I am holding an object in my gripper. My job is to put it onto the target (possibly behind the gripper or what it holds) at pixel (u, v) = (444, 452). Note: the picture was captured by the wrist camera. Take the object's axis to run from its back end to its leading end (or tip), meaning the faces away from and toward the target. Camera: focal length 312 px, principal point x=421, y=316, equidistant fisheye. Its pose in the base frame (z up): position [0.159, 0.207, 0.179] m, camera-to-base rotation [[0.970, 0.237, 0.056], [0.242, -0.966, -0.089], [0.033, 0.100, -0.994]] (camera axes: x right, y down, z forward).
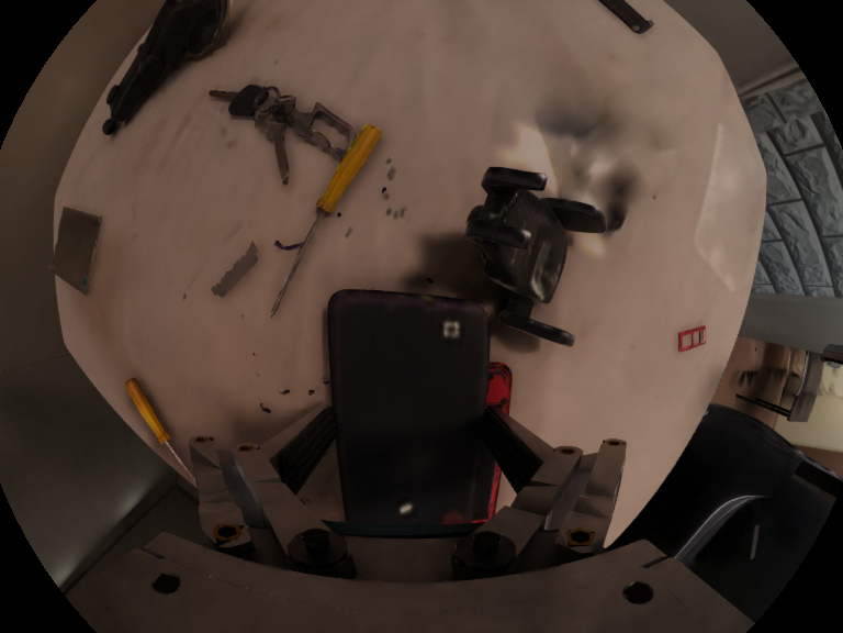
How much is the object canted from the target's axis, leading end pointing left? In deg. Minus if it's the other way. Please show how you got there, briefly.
Leading end at x=408, y=445
10 mm back along its center line: x=407, y=454
If it were straight, that would be at x=407, y=454
The difference has a component of 0.2 px left
At about 1.9 px/mm, that's 0.2 / 1.9 = 0.1 mm
Its back end leans asin(0.1 / 10) = 1° that way, so its leading end points right
Final answer: -1
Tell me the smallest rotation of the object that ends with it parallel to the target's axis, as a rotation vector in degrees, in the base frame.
[0, 1, 0]
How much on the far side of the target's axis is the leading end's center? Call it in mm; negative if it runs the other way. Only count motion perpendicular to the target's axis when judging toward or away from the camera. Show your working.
Leading end at x=408, y=445, target at x=444, y=452
Gap along the axis ≈ 14.1 mm
Pushed straight on, it lands at x=408, y=433
Its miss has a component of 22.0 px to the near side
Scale that way ≈ 1.41 px/mm
Offset = 22.0 / 1.41 = 15.6 mm
Final answer: -15.6
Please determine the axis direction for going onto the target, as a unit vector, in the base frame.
[0.00, 0.00, -1.00]
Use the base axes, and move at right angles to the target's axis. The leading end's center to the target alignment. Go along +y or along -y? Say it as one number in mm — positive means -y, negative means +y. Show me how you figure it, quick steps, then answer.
Move right ≈ 20.8 mm, along [0.94, 0.33, 0.00]
Move to the far side ≈ 15.6 mm, along [0.33, -0.94, 0.00]
y: 20.8 × 0.33 + 15.6 × -0.94 = -7.8 mm
Final answer: 7.8
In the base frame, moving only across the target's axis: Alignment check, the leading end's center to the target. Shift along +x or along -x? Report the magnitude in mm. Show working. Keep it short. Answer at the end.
Move right ≈ 20.8 mm, along [0.94, 0.33, 0.00]
Move to the far side ≈ 15.6 mm, along [0.33, -0.94, 0.00]
x: 20.8 × 0.94 + 15.6 × 0.33 = 24.7 mm
Final answer: 24.7 mm +x
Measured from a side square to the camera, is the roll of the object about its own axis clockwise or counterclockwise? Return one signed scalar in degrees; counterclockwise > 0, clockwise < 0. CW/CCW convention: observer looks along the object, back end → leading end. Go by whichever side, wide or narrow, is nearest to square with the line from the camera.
1
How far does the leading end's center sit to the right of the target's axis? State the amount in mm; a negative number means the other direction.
-20.8
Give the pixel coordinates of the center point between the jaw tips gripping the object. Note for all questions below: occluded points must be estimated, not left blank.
x=408, y=420
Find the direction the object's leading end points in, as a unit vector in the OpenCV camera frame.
[-0.02, -0.10, 0.99]
